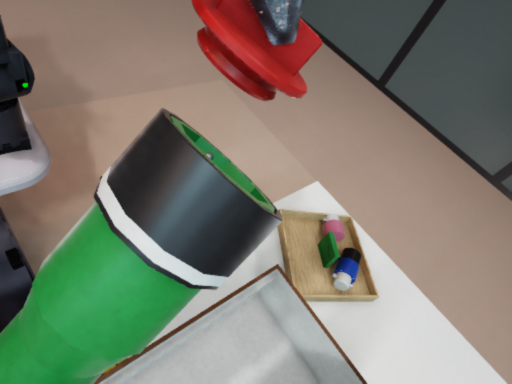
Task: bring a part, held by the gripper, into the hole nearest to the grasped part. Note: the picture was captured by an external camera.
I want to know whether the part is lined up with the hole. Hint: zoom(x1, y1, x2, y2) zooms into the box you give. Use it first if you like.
zoom(100, 0, 380, 280)
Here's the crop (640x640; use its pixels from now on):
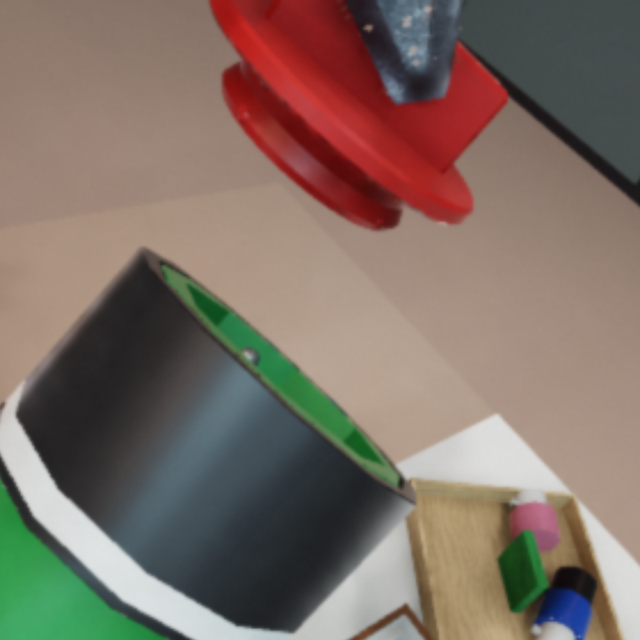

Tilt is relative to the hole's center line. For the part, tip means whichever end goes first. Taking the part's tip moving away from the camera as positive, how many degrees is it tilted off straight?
22°

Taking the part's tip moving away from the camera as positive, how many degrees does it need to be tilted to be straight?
-22°

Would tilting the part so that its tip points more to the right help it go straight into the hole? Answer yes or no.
no

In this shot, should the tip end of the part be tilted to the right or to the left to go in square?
It should be tilted to the left.

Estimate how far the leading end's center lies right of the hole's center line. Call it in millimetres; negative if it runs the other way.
-22.7

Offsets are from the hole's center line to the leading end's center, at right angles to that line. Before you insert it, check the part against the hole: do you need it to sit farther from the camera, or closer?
Closer

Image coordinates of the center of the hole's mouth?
(288, 376)

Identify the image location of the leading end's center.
(310, 156)

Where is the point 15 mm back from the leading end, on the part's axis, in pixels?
(362, 88)

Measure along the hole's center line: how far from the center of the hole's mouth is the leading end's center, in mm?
31.5 mm

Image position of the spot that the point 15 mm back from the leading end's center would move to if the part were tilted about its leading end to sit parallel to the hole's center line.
(365, 94)

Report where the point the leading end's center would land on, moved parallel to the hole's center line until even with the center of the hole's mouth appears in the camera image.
(199, 281)
